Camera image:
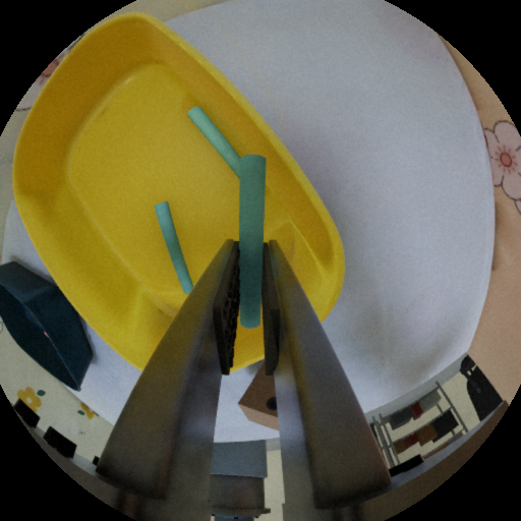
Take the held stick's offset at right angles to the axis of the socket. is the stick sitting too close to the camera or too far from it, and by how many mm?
too close to the camera, 5.1 mm

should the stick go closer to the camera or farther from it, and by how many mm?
farther from the camera, 5.1 mm

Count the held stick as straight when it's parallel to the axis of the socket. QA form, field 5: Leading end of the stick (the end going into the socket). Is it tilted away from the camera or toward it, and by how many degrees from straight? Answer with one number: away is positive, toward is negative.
-8.6°

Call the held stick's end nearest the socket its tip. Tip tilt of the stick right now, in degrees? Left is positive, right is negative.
+14.6°

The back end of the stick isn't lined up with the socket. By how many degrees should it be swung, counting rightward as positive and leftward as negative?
-14.6°

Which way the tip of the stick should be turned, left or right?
It should be turned to the right.
